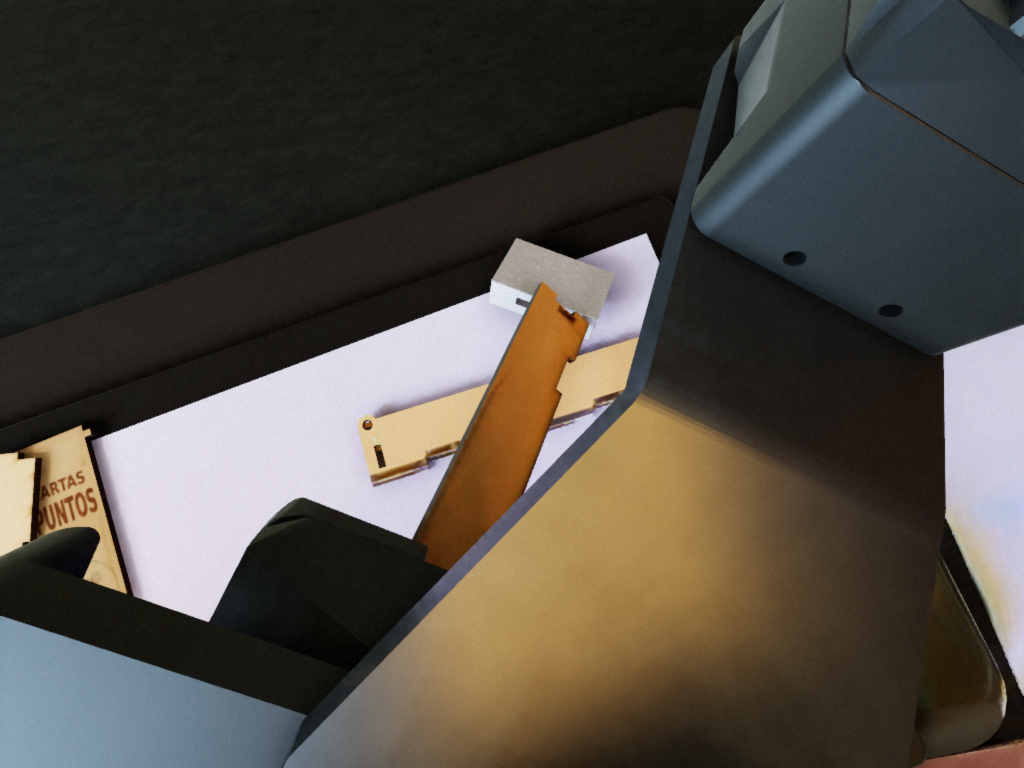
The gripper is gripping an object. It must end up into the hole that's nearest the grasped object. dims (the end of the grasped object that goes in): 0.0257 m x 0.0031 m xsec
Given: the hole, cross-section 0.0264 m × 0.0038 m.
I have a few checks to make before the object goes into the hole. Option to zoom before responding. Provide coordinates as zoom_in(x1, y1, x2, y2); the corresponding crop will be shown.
zoom_in(380, 280, 710, 610)
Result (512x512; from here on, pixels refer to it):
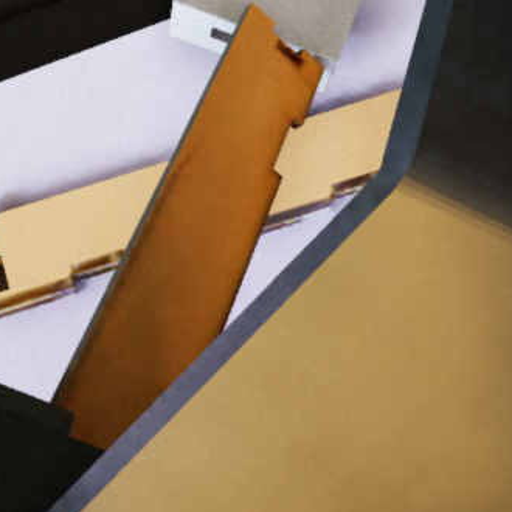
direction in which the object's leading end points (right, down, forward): [0.35, -0.76, 0.54]
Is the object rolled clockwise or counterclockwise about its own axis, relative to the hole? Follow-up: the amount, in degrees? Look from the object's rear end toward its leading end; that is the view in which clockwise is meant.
clockwise, 29°
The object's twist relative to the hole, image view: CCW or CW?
CW
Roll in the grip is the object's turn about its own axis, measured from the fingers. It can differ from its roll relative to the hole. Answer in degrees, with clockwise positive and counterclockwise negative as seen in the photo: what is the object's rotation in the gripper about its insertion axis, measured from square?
+16°
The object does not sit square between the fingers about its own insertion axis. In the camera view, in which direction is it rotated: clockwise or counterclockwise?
Clockwise
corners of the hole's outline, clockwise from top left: (211, 26), (305, 62), (302, 71), (209, 36)
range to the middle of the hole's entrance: 21.1 cm
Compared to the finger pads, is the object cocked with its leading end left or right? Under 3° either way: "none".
right
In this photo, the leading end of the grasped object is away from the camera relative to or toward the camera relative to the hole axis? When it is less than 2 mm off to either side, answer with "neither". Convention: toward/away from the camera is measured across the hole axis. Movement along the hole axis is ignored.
toward
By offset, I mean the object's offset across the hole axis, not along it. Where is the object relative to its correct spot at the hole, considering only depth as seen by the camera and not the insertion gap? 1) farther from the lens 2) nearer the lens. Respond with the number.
2
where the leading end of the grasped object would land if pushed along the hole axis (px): (288, 30)
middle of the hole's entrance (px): (257, 49)
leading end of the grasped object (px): (285, 37)
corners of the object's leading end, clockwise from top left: (244, 7), (252, 2), (325, 67), (317, 71)
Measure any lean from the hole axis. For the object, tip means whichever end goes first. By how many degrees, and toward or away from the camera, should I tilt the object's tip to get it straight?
2 degrees, away from the camera.
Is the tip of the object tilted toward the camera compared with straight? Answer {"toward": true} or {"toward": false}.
{"toward": true}
